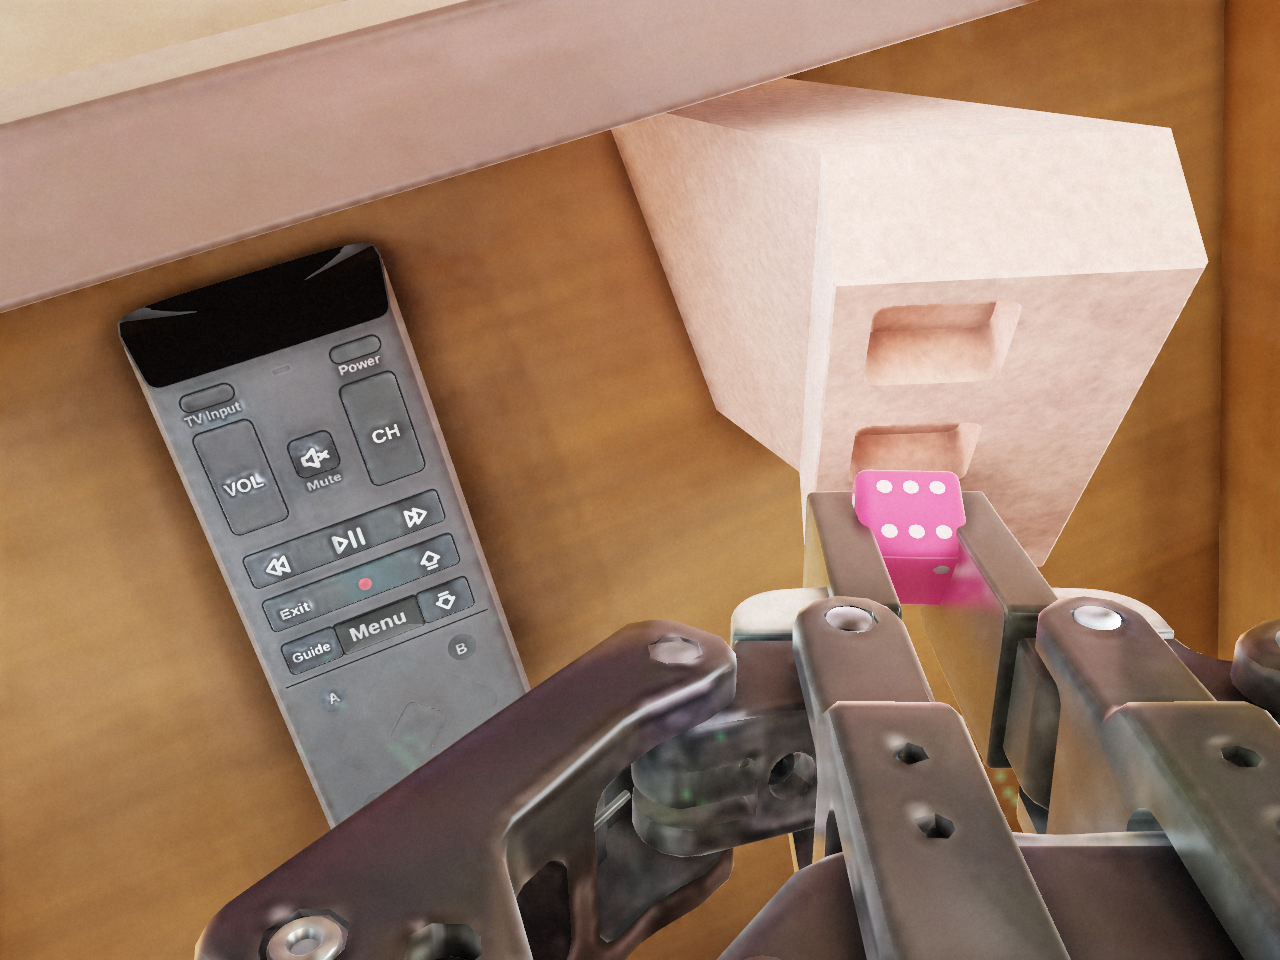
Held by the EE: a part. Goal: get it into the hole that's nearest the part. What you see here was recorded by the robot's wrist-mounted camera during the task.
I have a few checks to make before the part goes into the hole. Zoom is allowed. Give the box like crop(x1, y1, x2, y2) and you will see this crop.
crop(710, 280, 1060, 630)
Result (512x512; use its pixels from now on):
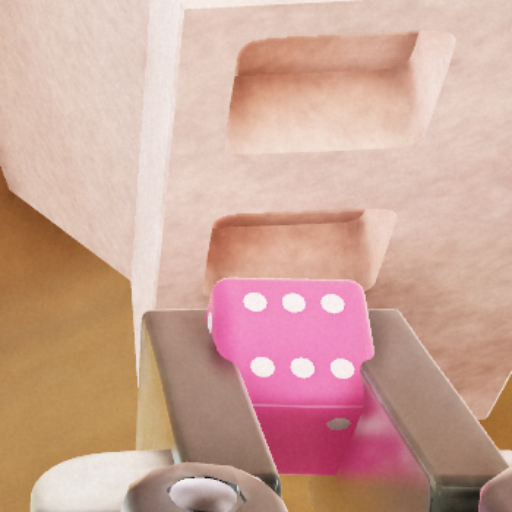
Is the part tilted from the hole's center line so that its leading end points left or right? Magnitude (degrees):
Left, 0.9°
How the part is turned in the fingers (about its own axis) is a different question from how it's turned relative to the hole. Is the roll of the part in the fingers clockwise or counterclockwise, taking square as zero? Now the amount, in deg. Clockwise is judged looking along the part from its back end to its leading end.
Clockwise, 1.6°
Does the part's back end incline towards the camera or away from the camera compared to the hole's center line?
Towards
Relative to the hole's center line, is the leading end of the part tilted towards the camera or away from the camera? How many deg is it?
Away, 7.7°
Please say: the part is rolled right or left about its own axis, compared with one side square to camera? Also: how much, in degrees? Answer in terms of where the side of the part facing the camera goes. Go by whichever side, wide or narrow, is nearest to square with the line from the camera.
Right, 14.6°
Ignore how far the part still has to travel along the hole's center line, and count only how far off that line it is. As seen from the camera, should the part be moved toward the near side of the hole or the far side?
far
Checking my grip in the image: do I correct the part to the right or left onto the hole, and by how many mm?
Right, 2.6 mm
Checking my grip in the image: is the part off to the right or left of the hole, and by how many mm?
Left, 2.6 mm
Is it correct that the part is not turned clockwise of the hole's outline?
No
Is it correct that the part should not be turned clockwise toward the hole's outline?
Yes
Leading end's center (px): (275, 314)
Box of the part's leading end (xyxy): [190, 269, 365, 356]
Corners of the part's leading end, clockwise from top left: (213, 269), (365, 273), (333, 356), (190, 353)
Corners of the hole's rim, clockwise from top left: (213, 214), (400, 207), (371, 293), (200, 299)
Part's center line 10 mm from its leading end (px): (286, 404)
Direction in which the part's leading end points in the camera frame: [0.02, -0.81, 0.58]
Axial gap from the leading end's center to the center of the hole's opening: 8.0 mm
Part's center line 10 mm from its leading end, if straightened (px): (285, 411)
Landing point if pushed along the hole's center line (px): (267, 241)
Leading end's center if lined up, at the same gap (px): (304, 328)
